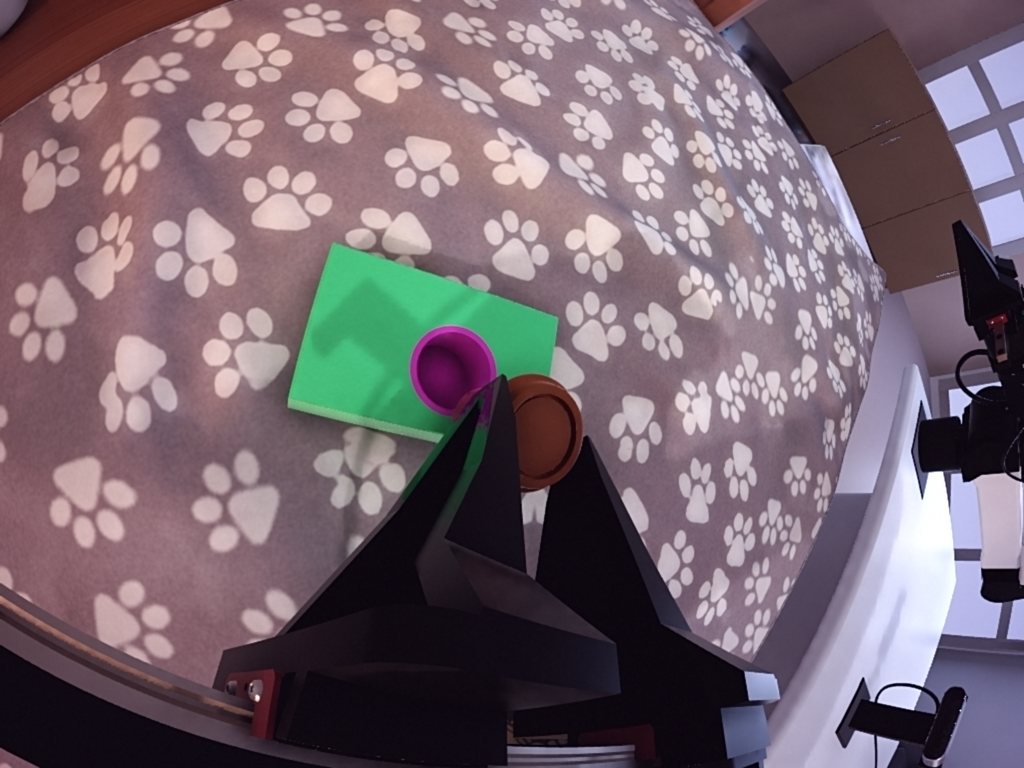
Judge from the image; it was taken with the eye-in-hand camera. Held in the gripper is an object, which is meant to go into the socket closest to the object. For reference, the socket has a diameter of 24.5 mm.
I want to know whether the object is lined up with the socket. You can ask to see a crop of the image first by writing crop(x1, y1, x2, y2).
crop(330, 290, 650, 610)
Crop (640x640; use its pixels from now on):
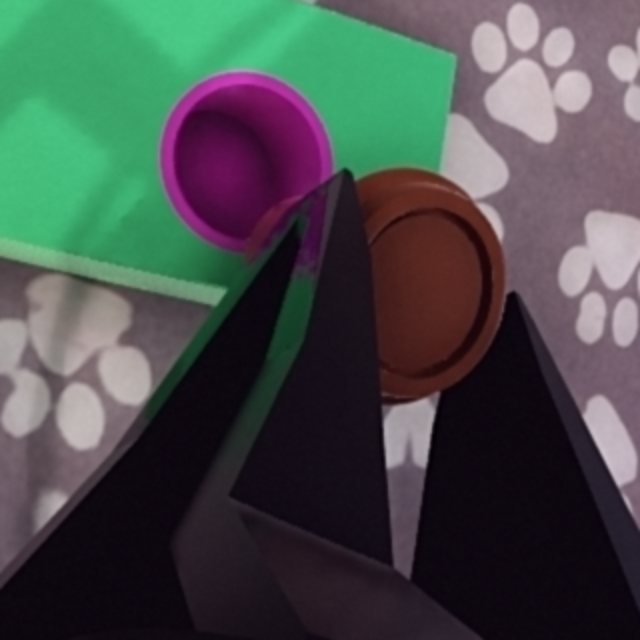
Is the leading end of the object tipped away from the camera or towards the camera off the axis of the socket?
Towards
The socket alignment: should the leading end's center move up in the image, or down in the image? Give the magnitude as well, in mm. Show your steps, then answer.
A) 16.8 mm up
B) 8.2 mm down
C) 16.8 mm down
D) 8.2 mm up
Leading end at x=299, y=260, socket at x=249, y=161
Gap along the axis ≈ 5.0 mm
Pushed straight in, it lands at x=287, y=262
Its miss has a component of 108.5 px down in the image
Scale that way ≈ 6.47 px/mm
Offset = 108.5 / 6.47 = 16.8 mm
=> A
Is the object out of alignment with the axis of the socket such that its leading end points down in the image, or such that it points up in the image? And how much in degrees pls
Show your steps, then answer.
Leading end at x=299, y=260
30 mm back along its center line: x=416, y=291
If it were straight, that would be at x=396, y=243
The difference has a component of 52.5 px down in the image
At about 8.07 px/mm, that's 52.5 / 8.07 = 6.5 mm
Its tail end leans asin(6.5 / 30) = 13° that way, so its leading end points up in the image
=> 13 degrees up
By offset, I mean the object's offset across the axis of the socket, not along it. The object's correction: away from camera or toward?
Toward the camera.
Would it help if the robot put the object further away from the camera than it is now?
No
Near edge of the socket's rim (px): x=176, y=181
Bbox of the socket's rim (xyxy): [173, 83, 321, 240]
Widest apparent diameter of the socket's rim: 158 px
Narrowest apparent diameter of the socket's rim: 145 px
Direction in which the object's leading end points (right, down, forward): [-0.54, -0.06, 0.84]
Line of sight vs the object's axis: 30 degrees
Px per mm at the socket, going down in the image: 6.5
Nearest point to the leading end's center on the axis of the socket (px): x=260, y=155
